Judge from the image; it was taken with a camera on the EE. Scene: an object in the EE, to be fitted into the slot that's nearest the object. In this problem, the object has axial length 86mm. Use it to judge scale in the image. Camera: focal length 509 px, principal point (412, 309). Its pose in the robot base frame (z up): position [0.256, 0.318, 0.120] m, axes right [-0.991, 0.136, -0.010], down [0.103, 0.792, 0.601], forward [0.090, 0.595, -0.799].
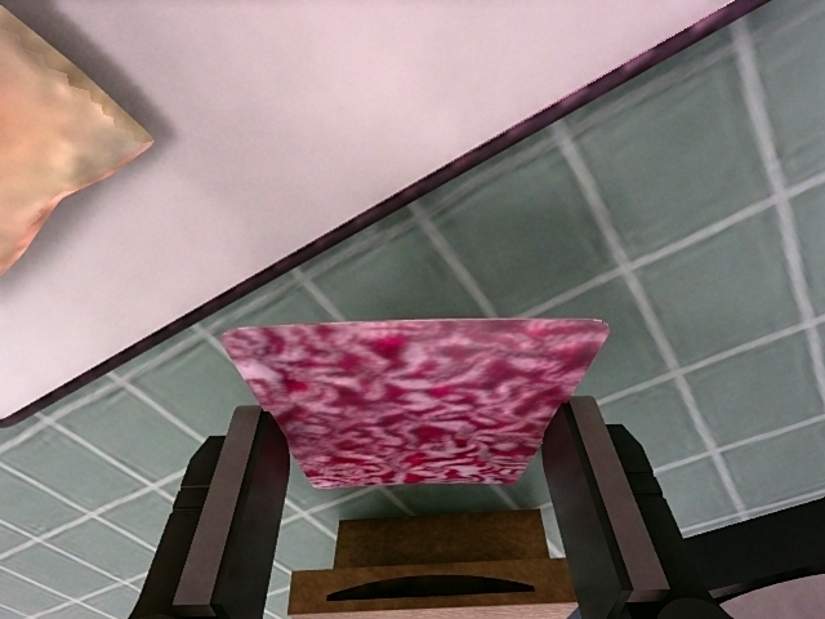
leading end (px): (415, 484)
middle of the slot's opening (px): (428, 585)
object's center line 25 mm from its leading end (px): (415, 457)
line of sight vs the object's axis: 14°
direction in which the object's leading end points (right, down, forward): [0.00, 0.55, 0.83]
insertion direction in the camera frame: [0.12, 0.60, 0.79]
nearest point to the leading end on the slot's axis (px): (419, 568)

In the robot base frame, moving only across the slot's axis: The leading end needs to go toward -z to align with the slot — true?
no

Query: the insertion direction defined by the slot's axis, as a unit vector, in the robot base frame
[0.02, 0.96, -0.27]

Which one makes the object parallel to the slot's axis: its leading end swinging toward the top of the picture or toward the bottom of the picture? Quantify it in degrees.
down, 4°

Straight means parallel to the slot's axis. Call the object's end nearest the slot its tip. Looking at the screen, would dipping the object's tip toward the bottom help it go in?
Yes

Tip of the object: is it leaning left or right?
Left.

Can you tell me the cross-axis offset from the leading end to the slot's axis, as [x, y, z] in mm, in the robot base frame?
[-0.3, 5.7, 20.6]

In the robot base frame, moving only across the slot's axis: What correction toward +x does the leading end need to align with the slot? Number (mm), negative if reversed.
0

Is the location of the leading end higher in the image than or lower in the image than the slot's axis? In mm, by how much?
higher, 21 mm

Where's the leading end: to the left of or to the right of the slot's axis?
left
